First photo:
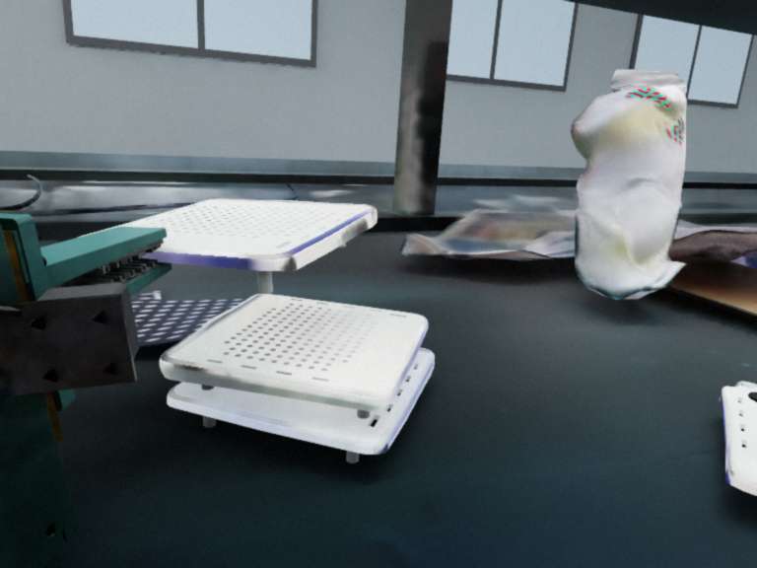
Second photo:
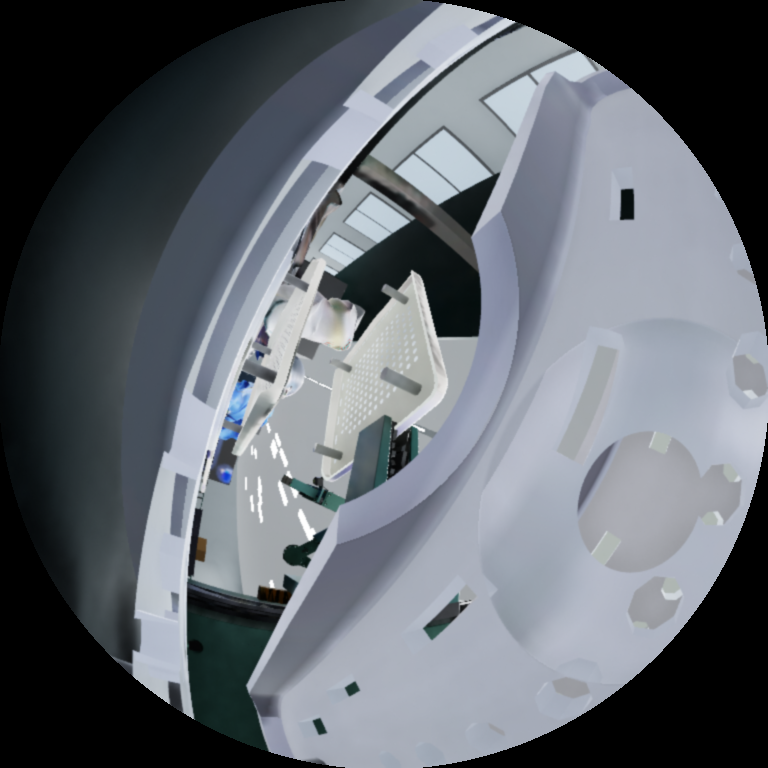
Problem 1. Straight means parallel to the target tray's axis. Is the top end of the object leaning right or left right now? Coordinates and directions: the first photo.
Left
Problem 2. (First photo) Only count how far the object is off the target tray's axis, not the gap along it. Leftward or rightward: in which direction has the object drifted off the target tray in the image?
Leftward
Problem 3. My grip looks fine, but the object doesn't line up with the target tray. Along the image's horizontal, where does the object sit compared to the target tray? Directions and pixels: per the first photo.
To the left of it.
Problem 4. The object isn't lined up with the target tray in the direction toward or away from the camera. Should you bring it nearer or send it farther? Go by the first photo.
Nearer
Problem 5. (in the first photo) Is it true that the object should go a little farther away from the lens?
No
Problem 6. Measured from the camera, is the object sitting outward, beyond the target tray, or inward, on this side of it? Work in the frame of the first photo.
Outward
